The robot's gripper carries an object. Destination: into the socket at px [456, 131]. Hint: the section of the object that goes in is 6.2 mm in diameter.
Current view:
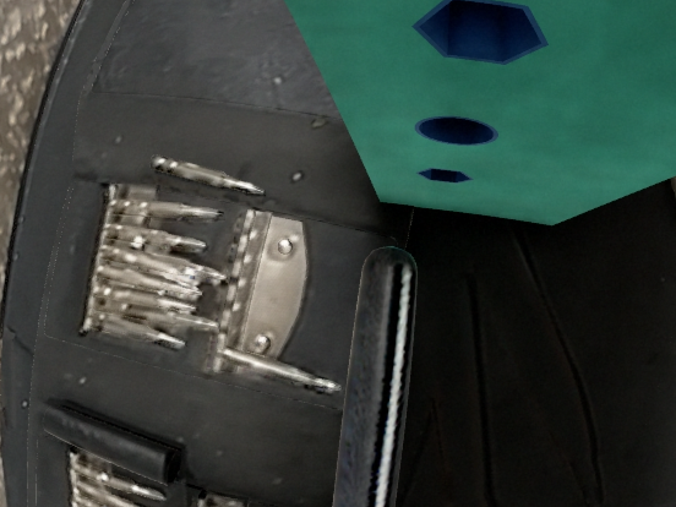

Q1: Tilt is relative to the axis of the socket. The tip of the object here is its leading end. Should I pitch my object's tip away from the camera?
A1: No.

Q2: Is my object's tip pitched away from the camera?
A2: Yes.

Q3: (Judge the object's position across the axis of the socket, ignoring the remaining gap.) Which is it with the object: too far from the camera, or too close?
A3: Too close to the camera, 9 mm.

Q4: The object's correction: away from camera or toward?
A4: Away from the camera.

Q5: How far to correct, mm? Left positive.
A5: -6 mm

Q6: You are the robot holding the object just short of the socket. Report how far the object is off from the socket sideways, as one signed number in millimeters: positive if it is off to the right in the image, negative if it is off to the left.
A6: -6 mm

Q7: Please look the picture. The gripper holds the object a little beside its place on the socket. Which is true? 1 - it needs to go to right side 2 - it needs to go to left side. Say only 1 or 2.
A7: 1
